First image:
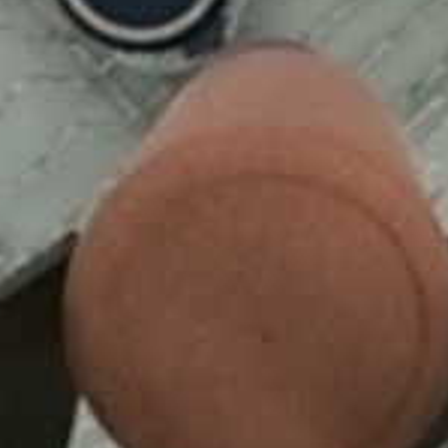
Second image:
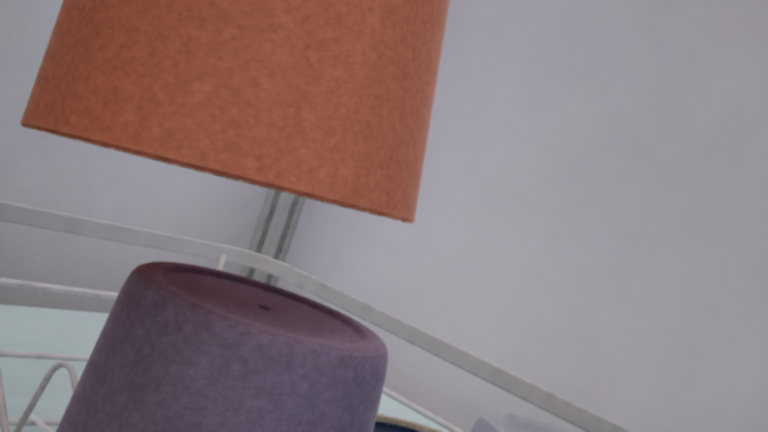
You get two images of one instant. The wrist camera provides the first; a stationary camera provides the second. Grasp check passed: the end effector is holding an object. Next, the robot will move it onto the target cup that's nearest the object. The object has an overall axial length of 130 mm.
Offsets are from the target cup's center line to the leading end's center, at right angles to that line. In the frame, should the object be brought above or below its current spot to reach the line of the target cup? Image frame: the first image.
Above
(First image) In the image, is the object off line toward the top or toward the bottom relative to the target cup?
Toward the bottom
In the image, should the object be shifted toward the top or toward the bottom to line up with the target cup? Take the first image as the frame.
Toward the top
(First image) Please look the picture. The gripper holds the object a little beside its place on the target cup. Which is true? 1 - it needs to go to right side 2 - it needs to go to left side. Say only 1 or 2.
1
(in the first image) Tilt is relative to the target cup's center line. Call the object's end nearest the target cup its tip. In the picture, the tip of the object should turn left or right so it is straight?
left
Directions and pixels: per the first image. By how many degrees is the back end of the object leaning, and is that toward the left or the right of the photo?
4°, toward the left.
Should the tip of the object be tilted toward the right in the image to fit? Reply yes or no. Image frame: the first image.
no
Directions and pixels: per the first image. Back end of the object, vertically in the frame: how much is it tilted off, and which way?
4°, down
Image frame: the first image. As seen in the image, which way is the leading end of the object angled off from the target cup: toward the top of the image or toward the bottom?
top
